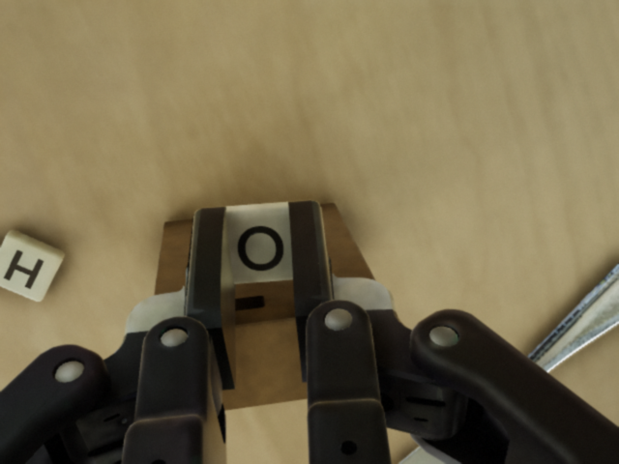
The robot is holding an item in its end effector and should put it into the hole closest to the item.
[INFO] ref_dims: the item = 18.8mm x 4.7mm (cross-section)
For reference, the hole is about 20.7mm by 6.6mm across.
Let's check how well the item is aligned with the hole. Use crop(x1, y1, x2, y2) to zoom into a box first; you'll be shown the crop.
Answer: crop(140, 90, 430, 380)
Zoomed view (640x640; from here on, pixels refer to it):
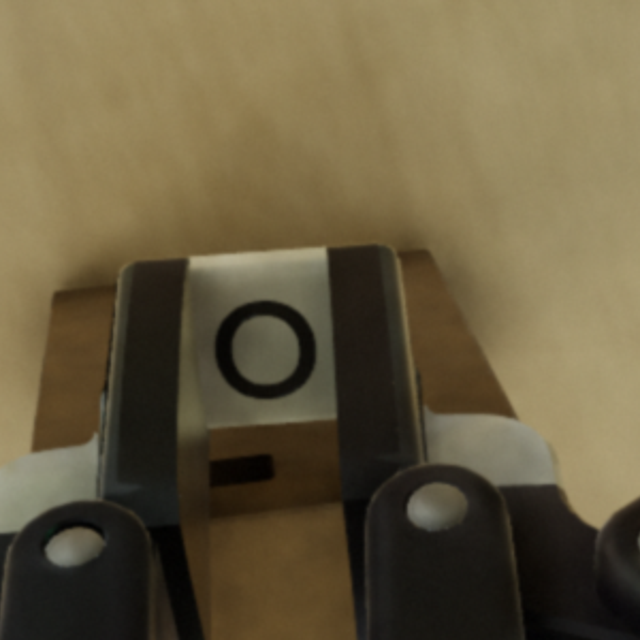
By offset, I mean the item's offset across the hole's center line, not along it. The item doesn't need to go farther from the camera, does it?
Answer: Yes, it does.
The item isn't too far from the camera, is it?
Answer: No, it isn't.
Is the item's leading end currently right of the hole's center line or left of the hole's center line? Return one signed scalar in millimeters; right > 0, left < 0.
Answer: +11
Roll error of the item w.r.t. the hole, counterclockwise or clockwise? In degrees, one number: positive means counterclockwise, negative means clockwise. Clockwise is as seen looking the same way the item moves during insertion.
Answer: -6
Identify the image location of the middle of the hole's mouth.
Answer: (183, 477)
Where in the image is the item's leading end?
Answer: (272, 417)
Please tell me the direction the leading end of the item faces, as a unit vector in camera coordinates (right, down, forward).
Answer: [0.07, 0.93, 0.36]
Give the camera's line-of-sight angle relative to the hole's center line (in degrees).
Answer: 63 degrees
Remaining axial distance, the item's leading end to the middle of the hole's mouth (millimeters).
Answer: 7 mm
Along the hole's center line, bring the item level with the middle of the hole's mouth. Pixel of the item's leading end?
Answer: (278, 474)
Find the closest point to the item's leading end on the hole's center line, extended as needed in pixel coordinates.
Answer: (176, 421)
